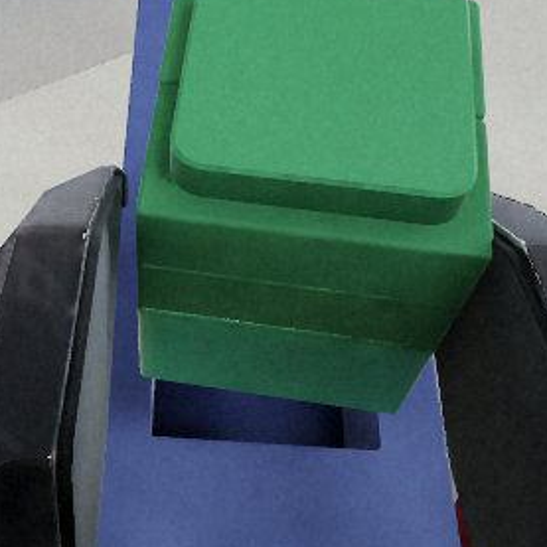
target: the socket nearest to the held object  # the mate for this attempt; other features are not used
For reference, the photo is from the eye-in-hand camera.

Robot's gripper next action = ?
Swing the held object's rear end 3.6° to the far side, pivoting on its leading end. Twist it 5.5° counterclockwise, as seen from its rear end. Move the held object 3.6 mm to the far side. Then push it straight in.
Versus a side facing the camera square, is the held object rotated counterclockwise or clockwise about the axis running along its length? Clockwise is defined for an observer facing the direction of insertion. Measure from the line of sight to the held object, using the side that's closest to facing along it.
Counterclockwise
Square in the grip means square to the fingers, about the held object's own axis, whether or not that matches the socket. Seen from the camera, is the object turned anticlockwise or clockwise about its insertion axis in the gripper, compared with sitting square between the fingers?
Clockwise
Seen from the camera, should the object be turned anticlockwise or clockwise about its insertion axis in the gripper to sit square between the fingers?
Anticlockwise
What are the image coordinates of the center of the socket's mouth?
(262, 340)
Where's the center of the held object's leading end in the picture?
(276, 283)
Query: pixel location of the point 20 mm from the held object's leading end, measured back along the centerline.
(295, 201)
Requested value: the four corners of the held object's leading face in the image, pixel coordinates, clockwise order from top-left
(173, 171), (399, 199), (398, 416), (138, 377)
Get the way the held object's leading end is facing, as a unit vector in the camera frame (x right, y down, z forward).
[0.04, 0.55, 0.83]
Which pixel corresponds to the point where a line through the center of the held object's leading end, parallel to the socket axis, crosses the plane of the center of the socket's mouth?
(259, 361)
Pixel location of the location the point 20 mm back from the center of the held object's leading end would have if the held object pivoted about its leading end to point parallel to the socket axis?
(295, 192)
